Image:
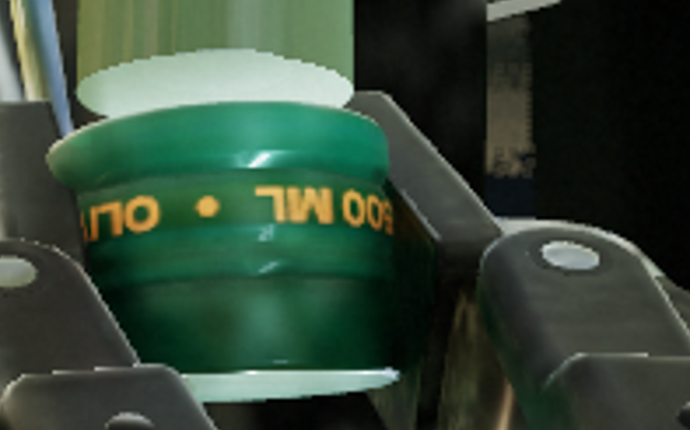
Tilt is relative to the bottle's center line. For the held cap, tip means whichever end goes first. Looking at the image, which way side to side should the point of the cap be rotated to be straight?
Right
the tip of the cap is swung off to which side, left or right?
left
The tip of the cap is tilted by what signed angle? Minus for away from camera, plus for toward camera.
+2°
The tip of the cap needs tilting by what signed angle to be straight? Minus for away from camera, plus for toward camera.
-2°
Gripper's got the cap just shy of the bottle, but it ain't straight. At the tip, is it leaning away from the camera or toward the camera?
Toward
